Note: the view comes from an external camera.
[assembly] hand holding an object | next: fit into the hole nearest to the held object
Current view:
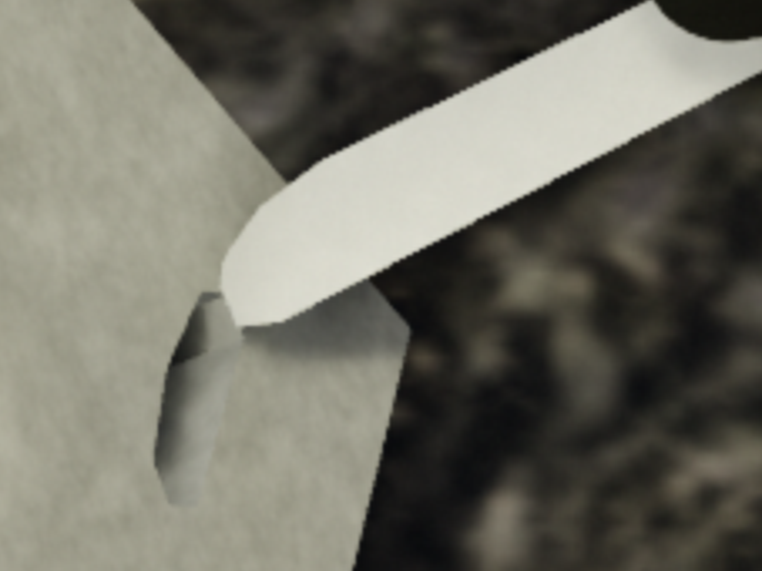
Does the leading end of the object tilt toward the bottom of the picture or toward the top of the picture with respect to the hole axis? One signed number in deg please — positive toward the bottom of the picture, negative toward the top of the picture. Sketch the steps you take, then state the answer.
Leading end at (230, 275)
30 mm back along its center line: (664, 48)
If it were straight, that would be at (689, 90)
The difference has a component of 48.6 px toward the top of the picture
At about 19.29 px/mm, that's 48.6 / 19.29 = 2.5 mm
Its back end leans asin(2.5 / 30) = 5° that way, so its leading end points toward the bottom of the picture
Final answer: 5

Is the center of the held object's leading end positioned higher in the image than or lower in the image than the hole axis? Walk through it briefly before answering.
Leading end at (230, 275), hole at (194, 392)
Gap along the axis ≈ 0.4 mm
Pushed straight in, it lands at (224, 278)
Its miss has a component of 95.3 px toward the top of the picture
Scale that way ≈ 18.51 px/mm
Offset = 95.3 / 18.51 = 5.1 mm
Final answer: higher

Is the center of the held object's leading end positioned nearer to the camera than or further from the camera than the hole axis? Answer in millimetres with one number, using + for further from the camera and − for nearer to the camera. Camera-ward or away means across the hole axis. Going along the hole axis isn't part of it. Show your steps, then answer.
Leading end at (230, 275), hole at (194, 392)
Gap along the axis ≈ 0.4 mm
Pushed straight in, it lands at (224, 278)
Its miss has a component of 69.4 px further from the camera
Scale that way ≈ 9.72 px/mm
Offset = 69.4 / 9.72 = 7.1 mm
Final answer: 7.1
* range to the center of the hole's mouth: 28.3 cm
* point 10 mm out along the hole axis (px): (345, 333)
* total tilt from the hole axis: 5°
